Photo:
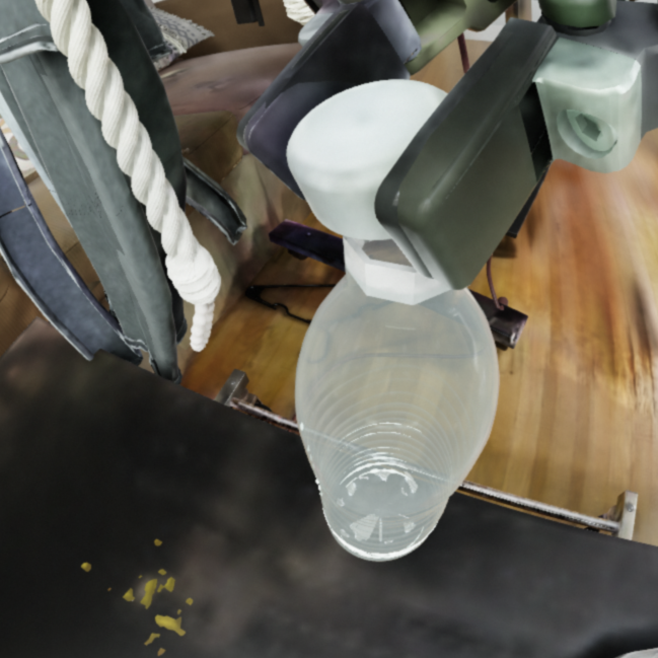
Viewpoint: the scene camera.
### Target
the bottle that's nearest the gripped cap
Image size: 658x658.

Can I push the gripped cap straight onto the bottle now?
Not yet. Tilt the gripped cap's tail end 11 deg to the right and 11 deg away from the viewer, pivoting on its leading end. Move the gripped cap 2.5 mm to the right and 2.1 mm away from the viewer. Then guide it straight on.
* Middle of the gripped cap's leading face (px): [388, 177]
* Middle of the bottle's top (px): [403, 230]
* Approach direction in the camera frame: [0.25, 0.67, 0.70]
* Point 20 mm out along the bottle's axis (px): [400, 136]
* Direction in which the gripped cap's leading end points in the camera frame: [0.47, 0.51, 0.72]
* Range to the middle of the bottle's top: 8.3 cm
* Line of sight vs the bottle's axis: 54 deg
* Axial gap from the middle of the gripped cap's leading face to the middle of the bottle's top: 13.1 mm
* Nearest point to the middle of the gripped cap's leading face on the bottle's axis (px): [402, 171]
